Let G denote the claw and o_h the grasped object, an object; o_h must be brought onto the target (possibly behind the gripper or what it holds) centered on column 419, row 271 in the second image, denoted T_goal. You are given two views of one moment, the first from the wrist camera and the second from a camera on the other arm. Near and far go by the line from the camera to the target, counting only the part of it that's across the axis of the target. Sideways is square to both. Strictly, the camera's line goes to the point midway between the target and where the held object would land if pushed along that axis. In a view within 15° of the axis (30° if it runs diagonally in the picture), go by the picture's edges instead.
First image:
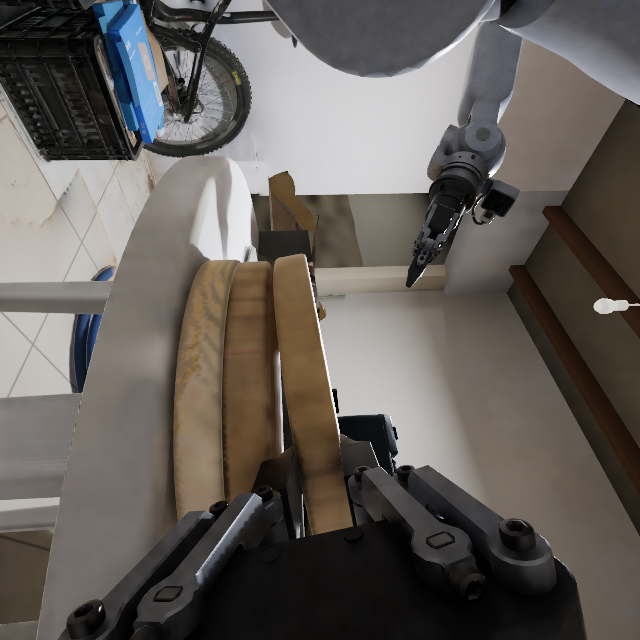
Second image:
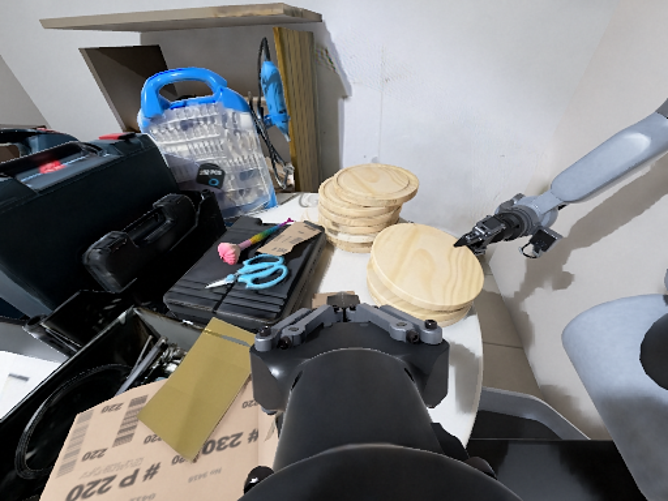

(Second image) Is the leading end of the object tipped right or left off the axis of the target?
left
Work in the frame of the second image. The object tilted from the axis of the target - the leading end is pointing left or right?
left
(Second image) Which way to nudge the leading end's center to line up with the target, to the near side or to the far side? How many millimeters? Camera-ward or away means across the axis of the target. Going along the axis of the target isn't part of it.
near side, 2.0 mm
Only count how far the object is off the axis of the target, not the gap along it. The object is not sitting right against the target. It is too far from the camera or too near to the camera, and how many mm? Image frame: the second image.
Too far from the camera, by 2.0 mm.
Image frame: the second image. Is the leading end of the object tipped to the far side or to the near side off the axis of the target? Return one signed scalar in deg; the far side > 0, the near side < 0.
1
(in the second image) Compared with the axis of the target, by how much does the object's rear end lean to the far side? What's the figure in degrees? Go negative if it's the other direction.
-1
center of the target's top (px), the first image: (277, 410)
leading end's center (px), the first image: (306, 407)
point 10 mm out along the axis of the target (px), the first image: (292, 410)
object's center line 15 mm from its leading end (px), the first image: (327, 403)
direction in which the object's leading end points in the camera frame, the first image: [-0.98, 0.19, 0.00]
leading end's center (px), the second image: (423, 264)
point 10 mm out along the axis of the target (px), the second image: (420, 268)
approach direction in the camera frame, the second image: [0.03, 0.77, 0.64]
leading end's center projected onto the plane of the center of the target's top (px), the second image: (421, 271)
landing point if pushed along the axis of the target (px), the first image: (277, 409)
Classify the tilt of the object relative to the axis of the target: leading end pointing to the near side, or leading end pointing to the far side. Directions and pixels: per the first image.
far side
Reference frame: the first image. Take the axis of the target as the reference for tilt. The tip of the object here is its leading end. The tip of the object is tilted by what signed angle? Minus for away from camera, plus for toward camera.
-6°
